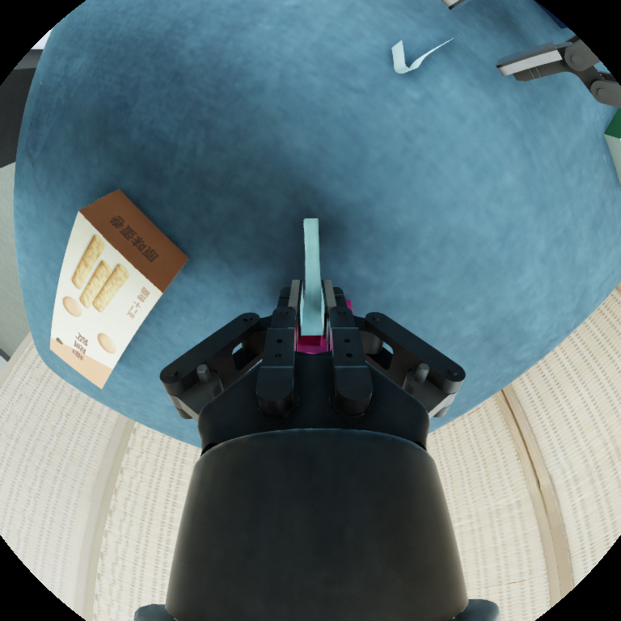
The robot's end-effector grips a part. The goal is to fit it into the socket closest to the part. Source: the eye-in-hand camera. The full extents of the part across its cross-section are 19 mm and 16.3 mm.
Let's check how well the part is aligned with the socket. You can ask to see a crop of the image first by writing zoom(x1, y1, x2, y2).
zoom(230, 190, 410, 370)
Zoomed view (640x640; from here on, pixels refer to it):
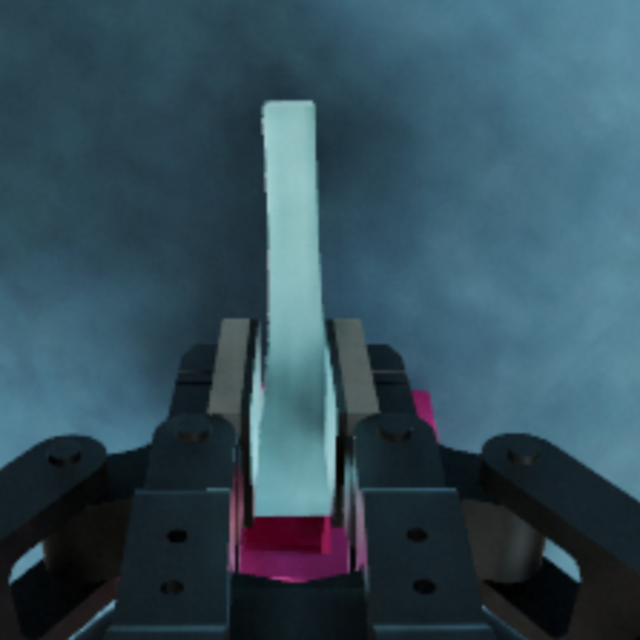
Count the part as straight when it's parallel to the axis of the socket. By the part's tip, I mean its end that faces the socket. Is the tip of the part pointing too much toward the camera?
Yes
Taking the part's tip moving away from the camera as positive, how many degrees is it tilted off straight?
-16°
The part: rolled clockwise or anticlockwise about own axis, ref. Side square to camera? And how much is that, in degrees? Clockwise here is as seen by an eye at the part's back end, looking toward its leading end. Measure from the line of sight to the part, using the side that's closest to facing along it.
1 degree clockwise
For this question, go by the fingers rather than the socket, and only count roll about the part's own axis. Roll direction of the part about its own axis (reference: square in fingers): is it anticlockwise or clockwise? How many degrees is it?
0 degrees
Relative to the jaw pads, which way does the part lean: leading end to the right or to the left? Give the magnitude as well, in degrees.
1 degree right
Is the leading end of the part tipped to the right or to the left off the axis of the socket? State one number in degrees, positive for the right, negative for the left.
5
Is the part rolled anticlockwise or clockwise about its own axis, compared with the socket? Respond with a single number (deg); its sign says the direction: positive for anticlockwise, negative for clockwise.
0
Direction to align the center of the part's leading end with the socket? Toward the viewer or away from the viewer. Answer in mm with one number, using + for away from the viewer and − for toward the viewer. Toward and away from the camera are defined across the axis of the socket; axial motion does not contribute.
-2.0
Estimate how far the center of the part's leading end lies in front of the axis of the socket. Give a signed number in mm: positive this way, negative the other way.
-2.0
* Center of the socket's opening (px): (287, 516)
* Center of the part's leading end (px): (287, 493)
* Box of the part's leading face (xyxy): [244, 472, 330, 516]
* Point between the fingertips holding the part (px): (291, 381)
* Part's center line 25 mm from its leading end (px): (284, 375)
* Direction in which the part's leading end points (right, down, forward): [0.02, 0.92, 0.39]
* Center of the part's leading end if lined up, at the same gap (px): (289, 500)
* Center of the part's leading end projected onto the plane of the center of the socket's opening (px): (286, 509)
